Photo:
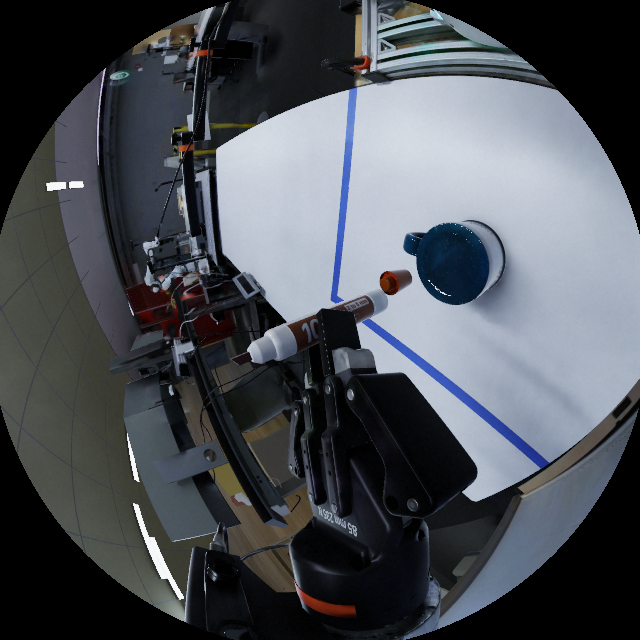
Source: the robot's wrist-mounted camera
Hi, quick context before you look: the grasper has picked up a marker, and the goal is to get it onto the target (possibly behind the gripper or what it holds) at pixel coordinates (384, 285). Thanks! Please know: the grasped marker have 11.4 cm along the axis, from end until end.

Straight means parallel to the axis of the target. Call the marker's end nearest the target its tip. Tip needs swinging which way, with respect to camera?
Toward the camera.
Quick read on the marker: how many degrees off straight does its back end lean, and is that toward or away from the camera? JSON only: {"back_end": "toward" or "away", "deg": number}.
{"back_end": "toward", "deg": 5}
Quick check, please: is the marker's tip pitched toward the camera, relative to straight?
No
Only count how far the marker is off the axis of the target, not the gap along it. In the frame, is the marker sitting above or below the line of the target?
Below
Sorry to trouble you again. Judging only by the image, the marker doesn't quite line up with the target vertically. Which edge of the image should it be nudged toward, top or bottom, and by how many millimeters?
Top, 9 mm
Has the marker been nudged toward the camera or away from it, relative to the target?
Away from it
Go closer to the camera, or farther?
Closer.
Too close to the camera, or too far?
Too far.
